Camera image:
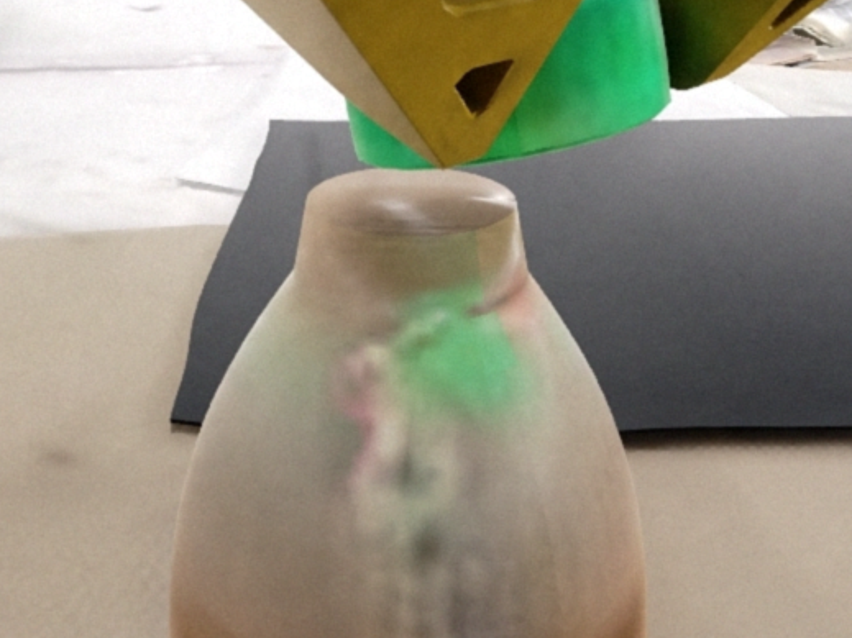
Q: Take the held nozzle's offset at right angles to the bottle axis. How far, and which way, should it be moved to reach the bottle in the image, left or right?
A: 10.6 mm left
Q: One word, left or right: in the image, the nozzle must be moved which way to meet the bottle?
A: left
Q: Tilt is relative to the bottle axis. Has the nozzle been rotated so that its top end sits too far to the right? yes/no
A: no
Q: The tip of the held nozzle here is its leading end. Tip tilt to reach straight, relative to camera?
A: 6° away from the camera.
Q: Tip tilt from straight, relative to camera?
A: 6° toward the camera.
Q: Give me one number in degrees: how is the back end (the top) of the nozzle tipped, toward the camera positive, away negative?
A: -6°
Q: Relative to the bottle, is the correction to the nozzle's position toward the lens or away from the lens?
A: Away from the lens
